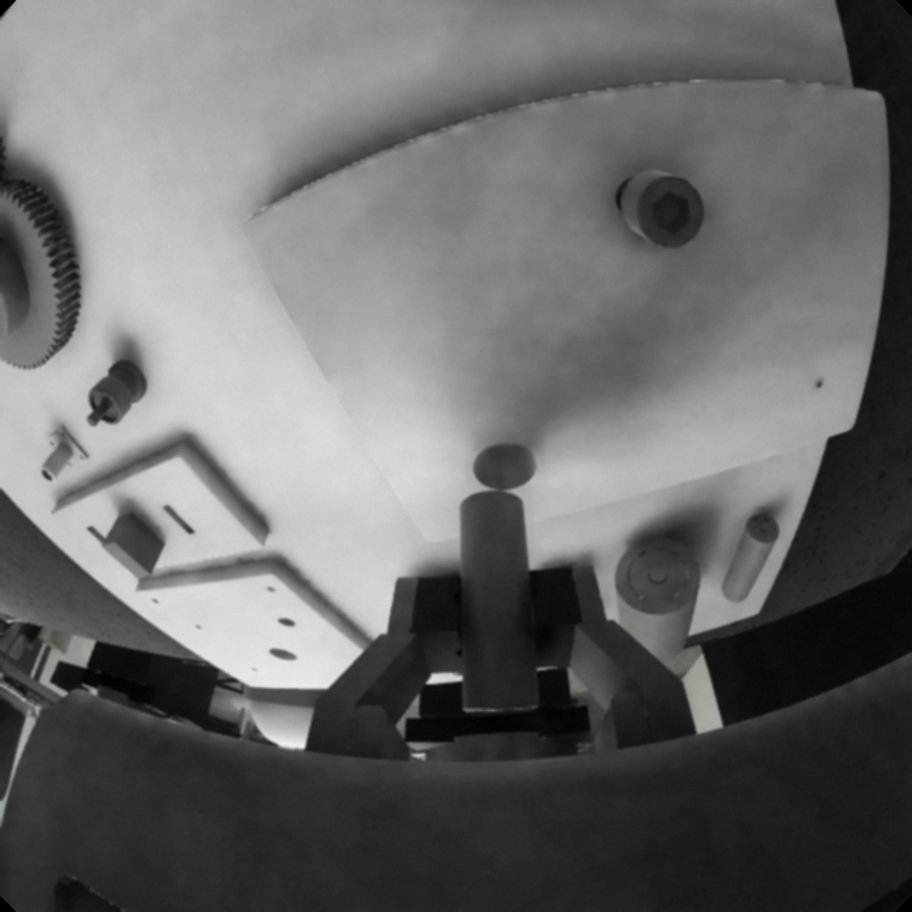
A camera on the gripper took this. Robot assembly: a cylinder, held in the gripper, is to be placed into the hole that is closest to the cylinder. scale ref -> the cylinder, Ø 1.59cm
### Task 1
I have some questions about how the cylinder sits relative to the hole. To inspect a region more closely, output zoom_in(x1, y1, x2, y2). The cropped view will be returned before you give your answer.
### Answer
zoom_in(390, 410, 790, 810)
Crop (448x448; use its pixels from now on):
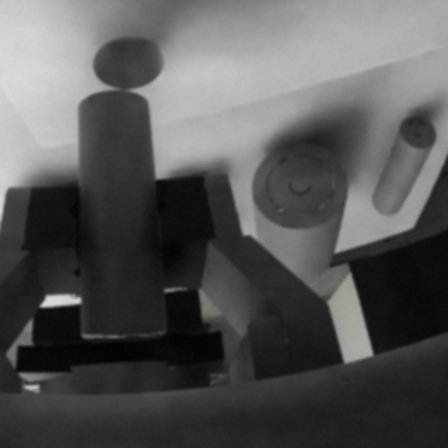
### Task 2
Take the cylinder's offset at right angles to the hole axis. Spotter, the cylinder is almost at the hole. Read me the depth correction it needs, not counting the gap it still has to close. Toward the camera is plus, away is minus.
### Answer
+1.9 mm
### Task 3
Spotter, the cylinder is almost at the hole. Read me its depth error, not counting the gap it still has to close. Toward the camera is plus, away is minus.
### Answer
-1.9 mm
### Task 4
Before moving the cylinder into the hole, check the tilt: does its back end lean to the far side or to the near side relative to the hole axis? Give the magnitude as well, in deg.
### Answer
far side, 14°
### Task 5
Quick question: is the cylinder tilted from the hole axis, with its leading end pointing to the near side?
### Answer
yes
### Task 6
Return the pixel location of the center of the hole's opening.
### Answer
(129, 64)
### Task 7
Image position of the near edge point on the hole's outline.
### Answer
(127, 36)
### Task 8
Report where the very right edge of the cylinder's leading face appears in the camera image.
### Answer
(149, 103)
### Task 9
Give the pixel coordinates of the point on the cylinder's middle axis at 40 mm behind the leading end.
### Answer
(122, 289)
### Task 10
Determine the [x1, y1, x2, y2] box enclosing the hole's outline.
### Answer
[94, 37, 164, 88]
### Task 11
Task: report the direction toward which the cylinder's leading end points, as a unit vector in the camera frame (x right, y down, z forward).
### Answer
[-0.01, -0.83, 0.56]
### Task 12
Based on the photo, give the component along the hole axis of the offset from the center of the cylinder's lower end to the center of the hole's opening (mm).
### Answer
11.0 mm
